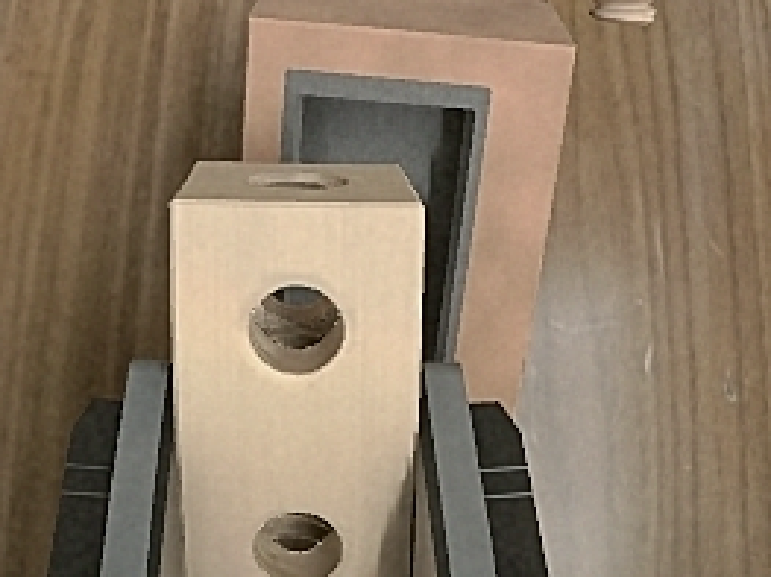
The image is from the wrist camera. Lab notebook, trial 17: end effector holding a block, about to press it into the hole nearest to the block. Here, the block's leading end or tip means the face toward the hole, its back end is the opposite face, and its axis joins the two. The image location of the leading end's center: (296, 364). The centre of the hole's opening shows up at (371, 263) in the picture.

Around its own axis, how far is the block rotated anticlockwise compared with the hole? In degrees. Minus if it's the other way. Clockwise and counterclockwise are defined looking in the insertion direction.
3.5
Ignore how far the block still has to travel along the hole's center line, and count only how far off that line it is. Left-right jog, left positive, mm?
-10.2 mm
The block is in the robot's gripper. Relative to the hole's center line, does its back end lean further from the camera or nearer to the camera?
nearer
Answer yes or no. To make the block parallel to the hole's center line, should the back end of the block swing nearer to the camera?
no
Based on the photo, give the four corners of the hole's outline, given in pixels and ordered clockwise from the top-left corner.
(296, 93), (476, 109), (437, 408), (279, 394)
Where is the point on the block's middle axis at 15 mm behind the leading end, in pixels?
(296, 401)
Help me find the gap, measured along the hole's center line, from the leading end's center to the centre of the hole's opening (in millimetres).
36.5
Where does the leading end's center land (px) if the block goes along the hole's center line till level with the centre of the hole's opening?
(315, 252)
